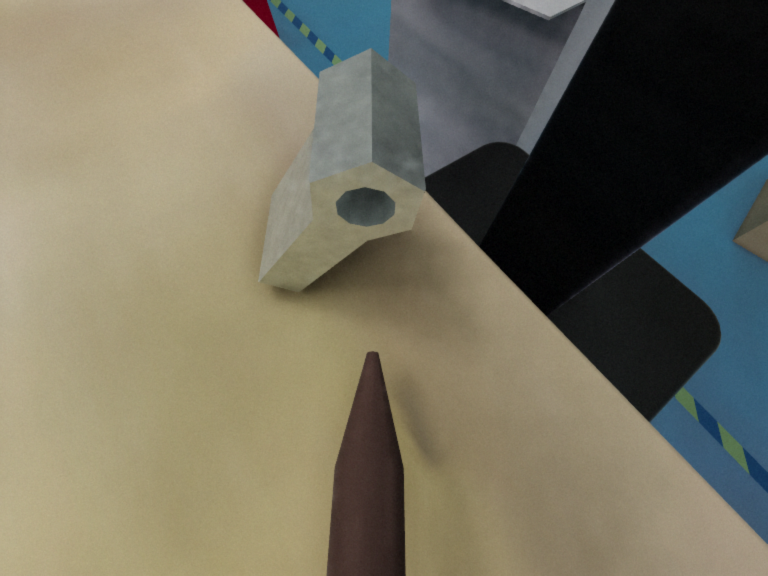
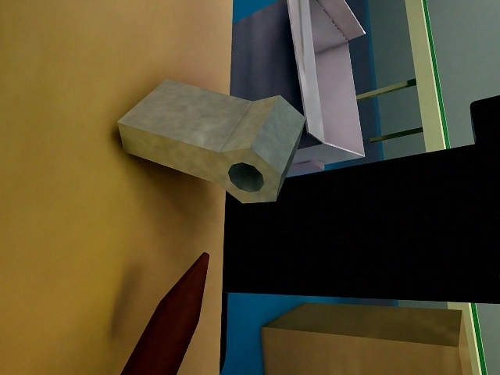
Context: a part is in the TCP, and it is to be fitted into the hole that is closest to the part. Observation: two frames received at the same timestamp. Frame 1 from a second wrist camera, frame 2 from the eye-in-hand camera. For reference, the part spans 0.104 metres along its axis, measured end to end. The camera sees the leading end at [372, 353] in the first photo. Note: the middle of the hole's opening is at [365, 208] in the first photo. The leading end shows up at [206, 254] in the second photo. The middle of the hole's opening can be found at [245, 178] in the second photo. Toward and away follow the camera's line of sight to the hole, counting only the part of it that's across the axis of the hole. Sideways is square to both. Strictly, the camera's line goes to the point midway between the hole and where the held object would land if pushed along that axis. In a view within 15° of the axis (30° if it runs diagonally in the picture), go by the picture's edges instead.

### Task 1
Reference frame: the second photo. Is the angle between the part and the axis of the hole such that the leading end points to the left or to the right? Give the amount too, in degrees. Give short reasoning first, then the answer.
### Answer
Leading end at [206, 254]
20 mm back along its center line: [171, 326]
If it were straight, that would be at [167, 327]
The difference has a component of 3.2 px to the right
At about 4.62 px/mm, that's 3.2 / 4.62 = 0.7 mm
Its rear end leans asin(0.7 / 20) = 2° that way, so its leading end points to the left
Answer: Left, 2 deg

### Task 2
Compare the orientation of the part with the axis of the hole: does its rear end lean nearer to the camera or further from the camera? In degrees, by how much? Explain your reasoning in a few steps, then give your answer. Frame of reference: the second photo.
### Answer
If it were straight, the part would be seen about 61° from end-on
It's seen about 56° from end-on
Its rear end leans 61 - 56 = 5° nearer to the camera, so its leading end points further from the camera
Answer: Nearer, 5 deg

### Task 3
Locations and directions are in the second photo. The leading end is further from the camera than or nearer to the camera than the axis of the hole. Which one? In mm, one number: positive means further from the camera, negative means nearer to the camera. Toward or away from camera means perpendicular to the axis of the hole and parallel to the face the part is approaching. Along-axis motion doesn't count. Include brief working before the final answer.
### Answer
The second photo: leading end at [206, 254], hole at [245, 178]
The first photo: leading end at [372, 353], hole at [365, 208]
Let g be the gap along the axis, d the offset away from the second photo's camera, and s the offset to the right in the second photo
s ≈ 0.2 mm
In the second photo it looks 22.4 mm out along the axis: 0.72 g + 0.69 d = 22.4
In the first photo it looks 1.2 mm across the axis (right is positive): 0.66 d + 0.76 s = 1.2
Solving: g = 29.6 mm, d = 1.6 mm
Answer: 1.6
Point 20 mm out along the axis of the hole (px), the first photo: [365, 299]
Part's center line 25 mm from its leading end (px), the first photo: [367, 538]
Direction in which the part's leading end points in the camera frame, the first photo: [0.01, -0.86, 0.51]
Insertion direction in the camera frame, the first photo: [-0.02, -0.90, 0.43]
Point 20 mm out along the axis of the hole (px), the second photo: [221, 224]
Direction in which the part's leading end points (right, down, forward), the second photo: [0.27, -0.62, 0.74]
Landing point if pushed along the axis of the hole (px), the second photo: [244, 181]
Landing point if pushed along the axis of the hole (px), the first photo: [371, 211]

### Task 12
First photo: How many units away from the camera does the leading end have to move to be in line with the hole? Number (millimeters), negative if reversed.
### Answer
-1.1

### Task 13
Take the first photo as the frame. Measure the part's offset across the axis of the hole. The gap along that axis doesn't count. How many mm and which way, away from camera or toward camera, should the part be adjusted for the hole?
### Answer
1.1 mm toward the camera.
